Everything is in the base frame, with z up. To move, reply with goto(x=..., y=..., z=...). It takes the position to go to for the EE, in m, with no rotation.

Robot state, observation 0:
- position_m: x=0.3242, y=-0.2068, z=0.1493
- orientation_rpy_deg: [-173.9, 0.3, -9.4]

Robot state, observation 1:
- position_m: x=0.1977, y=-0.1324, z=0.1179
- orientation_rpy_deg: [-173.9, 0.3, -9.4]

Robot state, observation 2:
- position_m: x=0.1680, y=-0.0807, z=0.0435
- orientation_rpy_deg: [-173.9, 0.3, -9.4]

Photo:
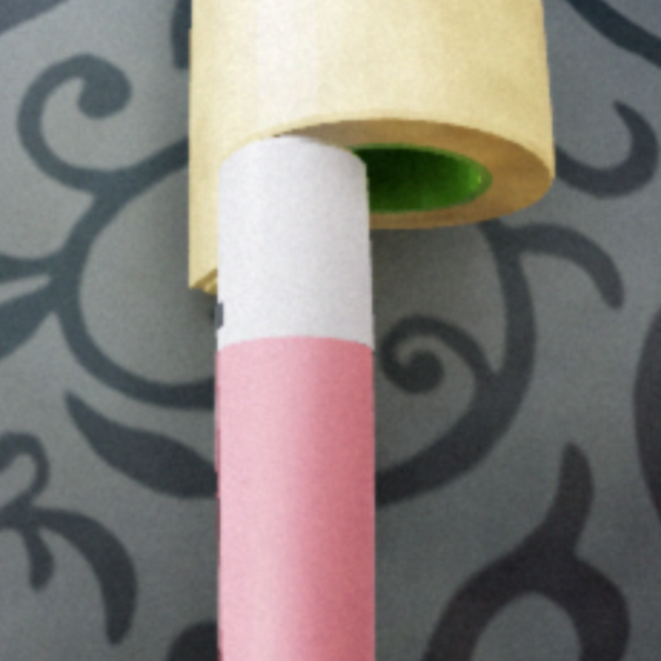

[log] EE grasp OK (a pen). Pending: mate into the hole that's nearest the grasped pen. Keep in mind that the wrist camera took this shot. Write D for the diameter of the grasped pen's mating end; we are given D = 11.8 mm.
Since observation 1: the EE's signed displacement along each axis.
x=-0.0297, y=0.0517, z=-0.0744
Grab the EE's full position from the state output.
x=0.1680, y=-0.0807, z=0.0435
